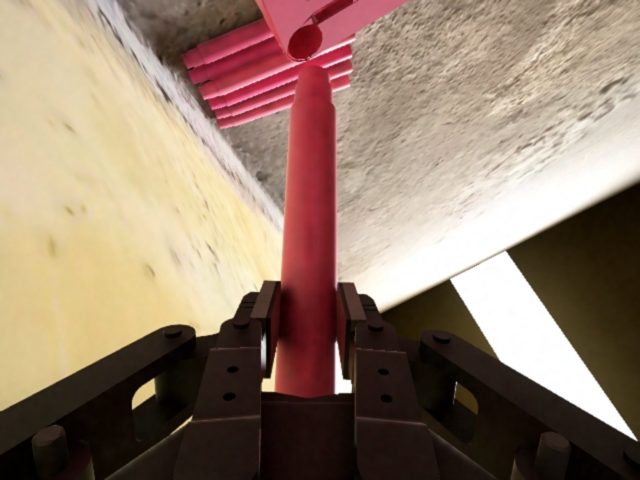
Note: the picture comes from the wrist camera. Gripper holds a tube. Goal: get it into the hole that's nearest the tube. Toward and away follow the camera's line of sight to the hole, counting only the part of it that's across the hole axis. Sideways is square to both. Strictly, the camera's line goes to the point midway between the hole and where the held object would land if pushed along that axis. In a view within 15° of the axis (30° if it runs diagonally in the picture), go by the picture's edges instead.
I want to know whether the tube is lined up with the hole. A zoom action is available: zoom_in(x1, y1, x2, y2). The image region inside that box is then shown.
zoom_in(220, 0, 430, 210)
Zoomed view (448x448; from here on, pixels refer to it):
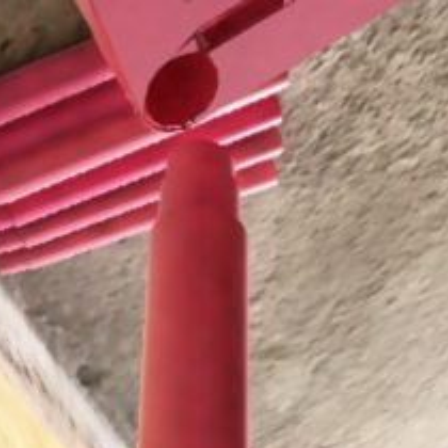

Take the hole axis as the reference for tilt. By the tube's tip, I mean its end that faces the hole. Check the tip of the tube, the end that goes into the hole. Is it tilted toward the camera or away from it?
Away from it

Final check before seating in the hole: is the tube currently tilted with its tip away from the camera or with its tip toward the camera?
It is tilted with its tip 11° away from the camera.

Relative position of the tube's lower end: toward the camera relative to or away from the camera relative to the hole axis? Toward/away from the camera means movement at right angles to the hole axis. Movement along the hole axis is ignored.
Away

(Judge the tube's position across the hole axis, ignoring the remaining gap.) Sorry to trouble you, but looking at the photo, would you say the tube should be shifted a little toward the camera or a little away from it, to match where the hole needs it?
toward

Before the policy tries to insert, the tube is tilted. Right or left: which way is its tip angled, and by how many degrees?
Right, 23 degrees

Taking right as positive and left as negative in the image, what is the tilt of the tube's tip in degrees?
23°
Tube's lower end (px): [200, 167]
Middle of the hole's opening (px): [182, 91]
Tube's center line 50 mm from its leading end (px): [196, 326]
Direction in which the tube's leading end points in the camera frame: [0.01, -0.92, 0.39]
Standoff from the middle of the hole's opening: 21 mm
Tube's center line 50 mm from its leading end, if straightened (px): [287, 311]
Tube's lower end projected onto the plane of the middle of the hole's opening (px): [168, 113]
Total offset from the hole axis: 7 mm
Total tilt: 26 degrees
